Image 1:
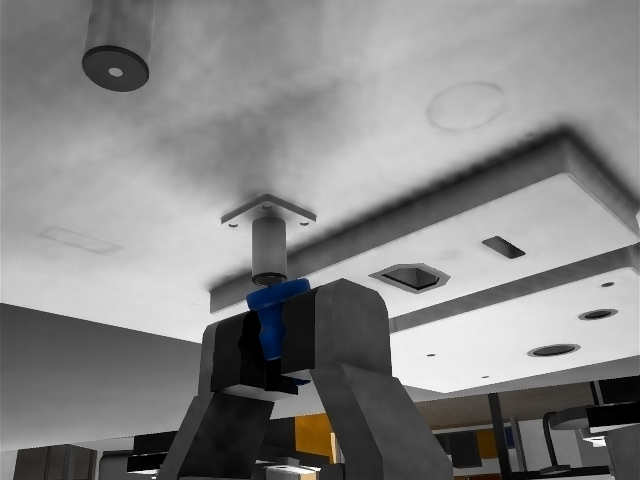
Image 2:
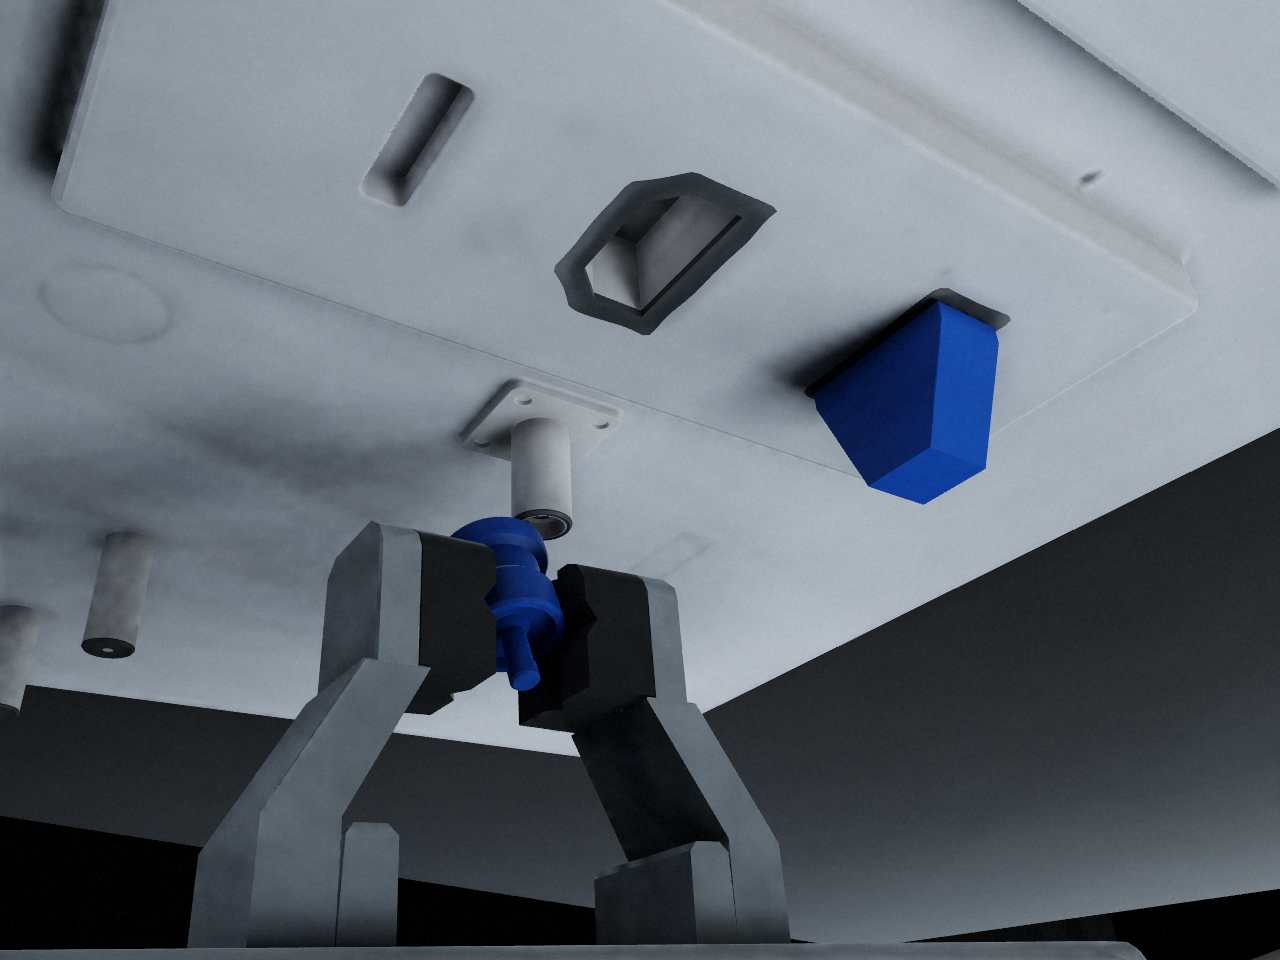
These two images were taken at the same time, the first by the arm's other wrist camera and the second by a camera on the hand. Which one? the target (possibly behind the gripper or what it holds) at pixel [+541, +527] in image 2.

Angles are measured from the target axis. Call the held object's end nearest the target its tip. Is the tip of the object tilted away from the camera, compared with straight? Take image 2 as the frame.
Yes
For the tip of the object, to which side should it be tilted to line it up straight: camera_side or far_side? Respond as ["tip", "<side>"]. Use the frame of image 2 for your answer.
["tip", "camera_side"]
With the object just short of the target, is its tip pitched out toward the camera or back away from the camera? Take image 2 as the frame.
Back away from the camera
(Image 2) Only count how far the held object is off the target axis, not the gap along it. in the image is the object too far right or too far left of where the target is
too far left
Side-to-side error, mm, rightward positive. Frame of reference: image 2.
-7 mm
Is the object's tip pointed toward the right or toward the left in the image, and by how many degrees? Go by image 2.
Toward the left, 12°
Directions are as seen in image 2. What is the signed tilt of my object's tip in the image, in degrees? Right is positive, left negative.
-12°
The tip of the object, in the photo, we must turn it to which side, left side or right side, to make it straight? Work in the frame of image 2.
right
